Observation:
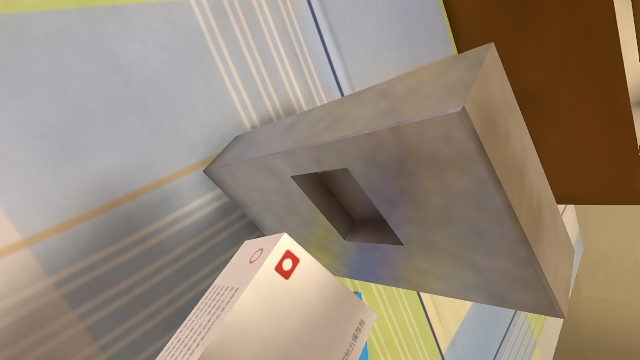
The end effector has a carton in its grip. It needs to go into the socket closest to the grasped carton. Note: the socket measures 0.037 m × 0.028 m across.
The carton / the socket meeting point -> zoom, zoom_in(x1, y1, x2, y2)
zoom_in(210, 20, 550, 360)
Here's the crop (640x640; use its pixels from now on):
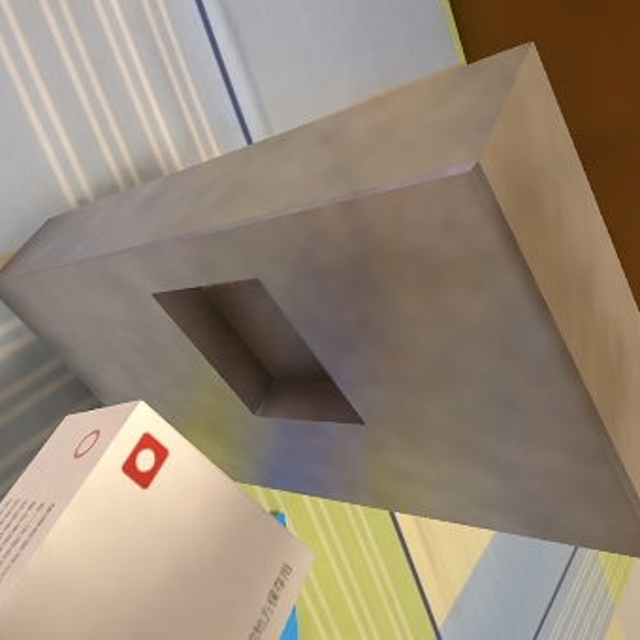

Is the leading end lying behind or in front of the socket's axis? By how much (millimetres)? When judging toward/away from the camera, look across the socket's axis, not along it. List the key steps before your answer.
Leading end at (184, 480), socket at (256, 358)
Gap along the axis ≈ 27.9 mm
Pushed straight in, it lands at (264, 346)
Its miss has a component of 14.1 px toward the viewer
Scale that way ≈ 2.73 px/mm
Offset = 14.1 / 2.73 = 5.2 mm
Answer: in front, 5.2 mm

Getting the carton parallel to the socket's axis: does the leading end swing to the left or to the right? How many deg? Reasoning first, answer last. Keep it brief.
Leading end at (184, 480)
20 mm back along its center line: (111, 602)
If it were straight, that would be at (111, 602)
The difference has a component of 0.0 px to the left
At about 7.26 px/mm, that's 0.0 / 7.26 = 0.0 mm
Its rear end leans asin(0.0 / 20) = 0° that way
Answer: 0°

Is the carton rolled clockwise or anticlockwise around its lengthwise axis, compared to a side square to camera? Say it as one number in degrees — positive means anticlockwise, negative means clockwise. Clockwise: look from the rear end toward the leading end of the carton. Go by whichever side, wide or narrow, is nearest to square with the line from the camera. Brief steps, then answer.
Across its leading end, its midline runs from (99, 406) to (261, 546)
Square to the camera, that would run from (88, 418) to (285, 544)
So it's rolled about 26° clockwise
Answer: -26

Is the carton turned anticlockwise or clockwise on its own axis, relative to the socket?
anticlockwise

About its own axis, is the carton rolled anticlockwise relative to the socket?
yes

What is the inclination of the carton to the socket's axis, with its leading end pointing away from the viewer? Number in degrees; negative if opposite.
1

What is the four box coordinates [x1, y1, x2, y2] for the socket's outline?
[150, 277, 366, 424]

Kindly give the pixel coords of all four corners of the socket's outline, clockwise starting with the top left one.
(150, 293), (257, 277), (366, 424), (254, 416)

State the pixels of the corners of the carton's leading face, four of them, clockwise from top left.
(66, 414), (141, 397), (318, 554), (215, 539)

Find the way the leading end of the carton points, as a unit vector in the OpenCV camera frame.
[0.49, -0.70, 0.52]
